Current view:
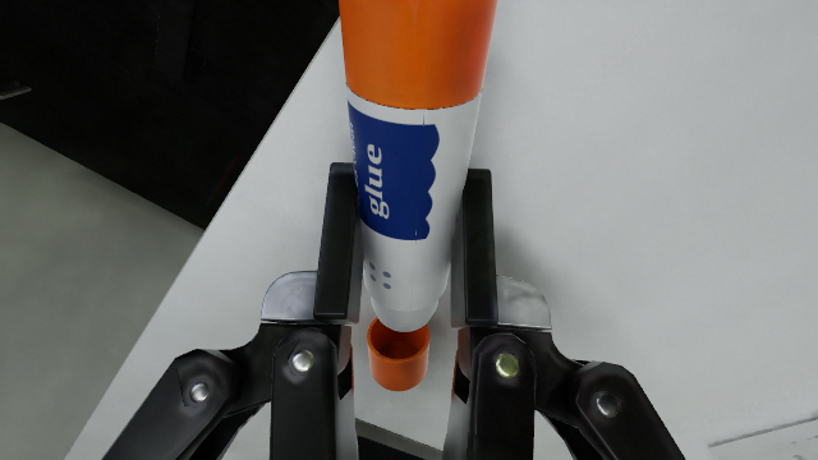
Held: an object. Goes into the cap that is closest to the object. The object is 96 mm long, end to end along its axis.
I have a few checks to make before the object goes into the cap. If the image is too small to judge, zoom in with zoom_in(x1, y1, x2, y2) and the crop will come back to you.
zoom_in(140, 30, 570, 460)
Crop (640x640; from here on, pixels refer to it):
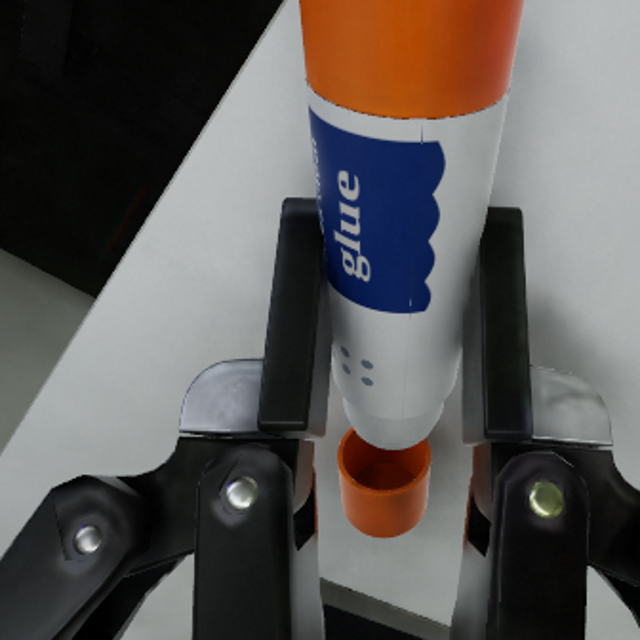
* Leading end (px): (393, 410)
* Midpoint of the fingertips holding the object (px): (401, 226)
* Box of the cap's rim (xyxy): [342, 418, 426, 490]
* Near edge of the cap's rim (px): (384, 490)
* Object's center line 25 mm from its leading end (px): (396, 342)
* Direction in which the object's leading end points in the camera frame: [-0.04, 0.72, 0.69]
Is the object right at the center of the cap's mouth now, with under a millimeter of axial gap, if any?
No
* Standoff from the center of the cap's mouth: 28.4 mm
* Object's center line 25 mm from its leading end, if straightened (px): (393, 332)
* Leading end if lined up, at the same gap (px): (383, 384)
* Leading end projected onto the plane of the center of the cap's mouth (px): (392, 478)
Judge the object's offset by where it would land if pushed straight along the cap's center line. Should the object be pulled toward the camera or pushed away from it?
pushed
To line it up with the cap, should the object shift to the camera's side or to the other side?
the other side
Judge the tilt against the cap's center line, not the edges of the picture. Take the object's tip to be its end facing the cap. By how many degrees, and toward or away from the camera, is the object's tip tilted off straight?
7 degrees, away from the camera.
